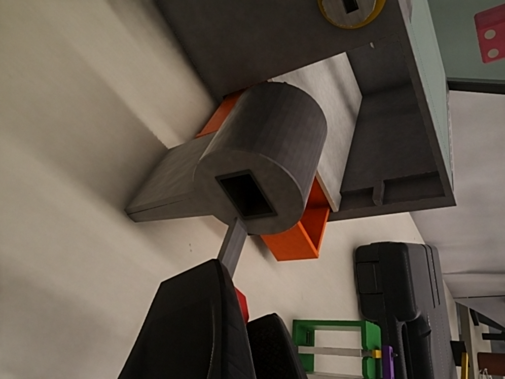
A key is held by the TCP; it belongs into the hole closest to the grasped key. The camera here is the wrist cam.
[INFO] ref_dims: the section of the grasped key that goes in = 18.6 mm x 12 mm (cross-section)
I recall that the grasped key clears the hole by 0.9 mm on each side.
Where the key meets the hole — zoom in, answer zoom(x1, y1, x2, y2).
zoom(170, 120, 320, 270)
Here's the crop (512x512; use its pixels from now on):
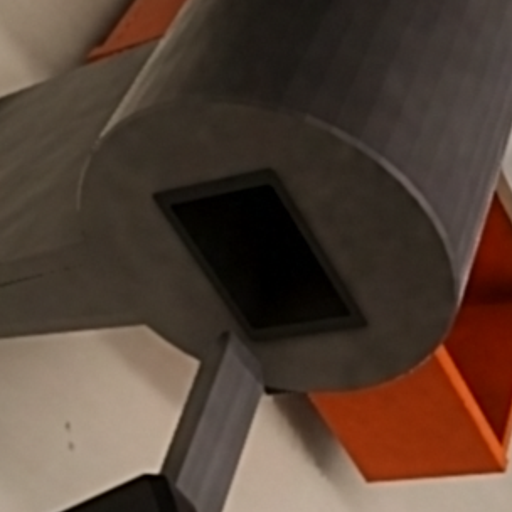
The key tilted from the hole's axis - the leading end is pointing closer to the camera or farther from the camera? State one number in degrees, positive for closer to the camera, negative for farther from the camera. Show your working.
If it were straight, the key would be seen about 52° from end-on
It's seen about 58° from end-on
Its back end leans 58 - 52 = 6° farther from the camera, so its leading end points closer to the camera
Final answer: 6
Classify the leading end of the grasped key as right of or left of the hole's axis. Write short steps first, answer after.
Leading end at (242, 346), hole at (261, 260)
Gap along the axis ≈ 12.2 mm
Pushed straight in, it lands at (277, 269)
Its miss has a component of 18.1 px right
Scale that way ≈ 8.74 px/mm
Offset = 18.1 / 8.74 = 2.1 mm
Final answer: right
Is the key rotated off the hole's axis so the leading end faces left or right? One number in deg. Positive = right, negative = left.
-4
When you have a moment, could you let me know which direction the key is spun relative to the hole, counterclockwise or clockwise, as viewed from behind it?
Counterclockwise
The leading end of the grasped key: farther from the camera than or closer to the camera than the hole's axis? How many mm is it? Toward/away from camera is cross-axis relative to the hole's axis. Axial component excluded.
0.3 mm farther
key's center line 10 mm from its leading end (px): (215, 424)
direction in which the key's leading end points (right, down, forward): [0.27, -0.75, 0.60]
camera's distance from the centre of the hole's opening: 15.4 cm
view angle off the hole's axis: 49 degrees
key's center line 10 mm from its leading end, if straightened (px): (211, 417)
